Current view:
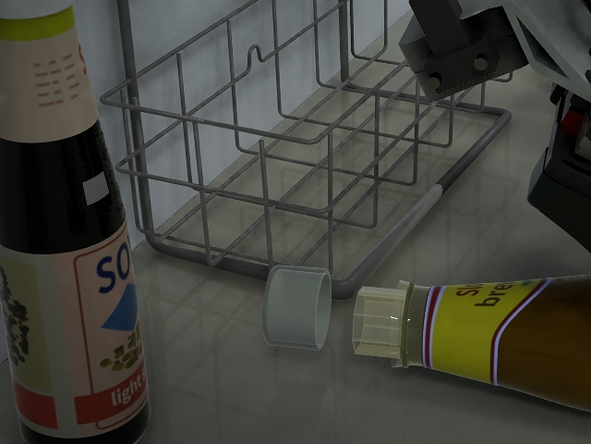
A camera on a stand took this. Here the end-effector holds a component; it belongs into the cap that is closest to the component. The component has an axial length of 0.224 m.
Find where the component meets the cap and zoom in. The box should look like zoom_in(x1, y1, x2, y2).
zoom_in(260, 154, 550, 444)
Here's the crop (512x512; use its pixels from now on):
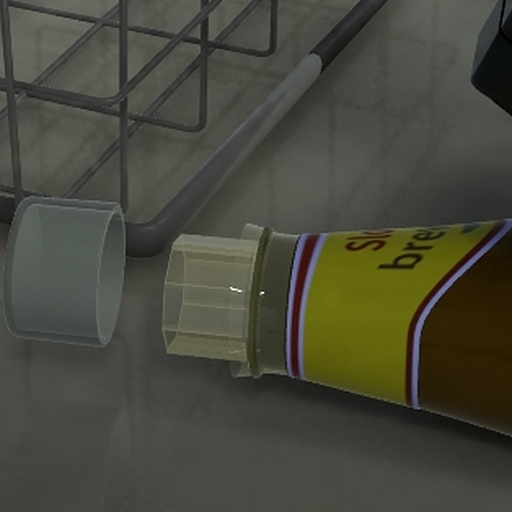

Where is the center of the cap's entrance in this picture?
x=111, y=275

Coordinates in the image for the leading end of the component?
x=174, y=293

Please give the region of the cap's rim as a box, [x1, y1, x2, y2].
[97, 212, 124, 338]

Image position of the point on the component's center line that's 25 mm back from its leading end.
x=287, y=304

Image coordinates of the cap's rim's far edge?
x=122, y=276

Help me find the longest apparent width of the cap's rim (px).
126

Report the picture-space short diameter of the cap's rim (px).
23

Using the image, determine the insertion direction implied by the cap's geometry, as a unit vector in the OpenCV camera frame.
[-0.97, -0.08, 0.21]

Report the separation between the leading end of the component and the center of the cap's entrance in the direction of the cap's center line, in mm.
14.1

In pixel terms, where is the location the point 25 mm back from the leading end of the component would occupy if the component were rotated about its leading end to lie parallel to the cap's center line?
x=287, y=304

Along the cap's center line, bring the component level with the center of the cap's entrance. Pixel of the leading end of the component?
x=111, y=287

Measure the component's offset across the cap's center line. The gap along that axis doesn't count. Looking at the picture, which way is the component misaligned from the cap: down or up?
Down

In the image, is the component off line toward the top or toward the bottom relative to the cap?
Toward the bottom

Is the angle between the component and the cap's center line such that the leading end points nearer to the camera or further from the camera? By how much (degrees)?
1° further
